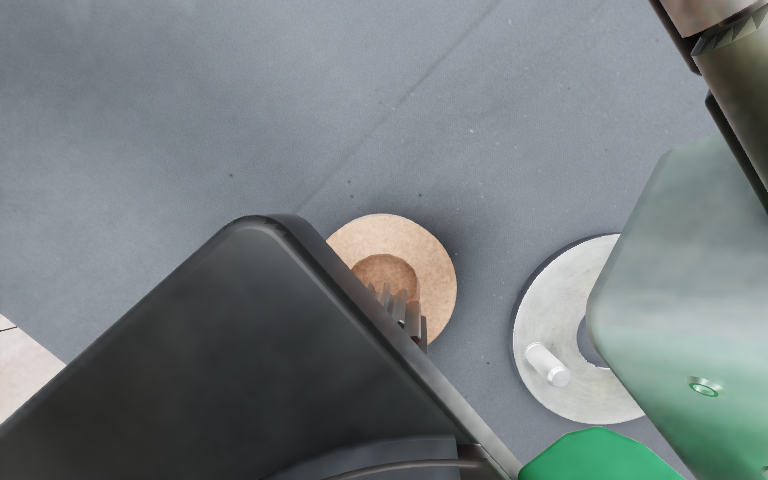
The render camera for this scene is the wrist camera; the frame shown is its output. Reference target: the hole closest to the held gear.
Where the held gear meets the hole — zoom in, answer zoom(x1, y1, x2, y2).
zoom(270, 230, 450, 410)
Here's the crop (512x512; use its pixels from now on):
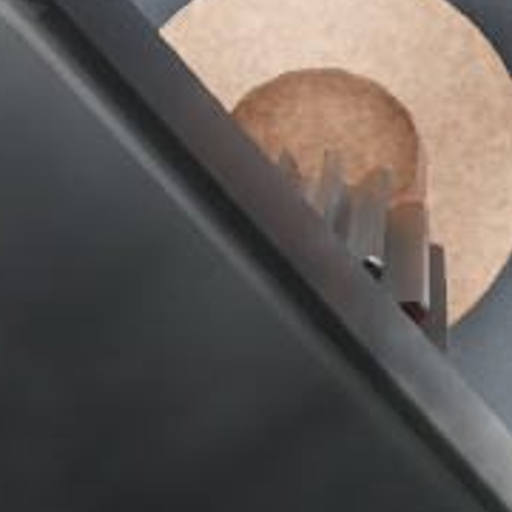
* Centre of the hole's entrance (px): (319, 174)
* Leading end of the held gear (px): (315, 261)
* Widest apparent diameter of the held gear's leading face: 257 px
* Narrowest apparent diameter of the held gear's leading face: 219 px
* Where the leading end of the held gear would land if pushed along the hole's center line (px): (314, 194)
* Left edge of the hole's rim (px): (208, 177)
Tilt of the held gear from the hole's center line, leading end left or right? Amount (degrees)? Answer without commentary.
Right, 8°
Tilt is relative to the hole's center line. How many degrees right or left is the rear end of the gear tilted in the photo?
8° left.
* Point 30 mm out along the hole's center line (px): (321, 235)
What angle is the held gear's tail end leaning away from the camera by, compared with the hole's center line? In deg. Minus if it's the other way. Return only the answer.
9
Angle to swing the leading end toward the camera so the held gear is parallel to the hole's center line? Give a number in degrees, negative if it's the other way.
-9
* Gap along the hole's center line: 31.0 mm
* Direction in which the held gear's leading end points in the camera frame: [0.12, -0.29, 0.95]
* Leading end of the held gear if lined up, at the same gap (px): (321, 237)
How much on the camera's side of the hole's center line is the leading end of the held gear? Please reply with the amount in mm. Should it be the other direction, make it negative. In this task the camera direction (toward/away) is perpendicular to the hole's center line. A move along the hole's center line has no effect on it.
-4.2
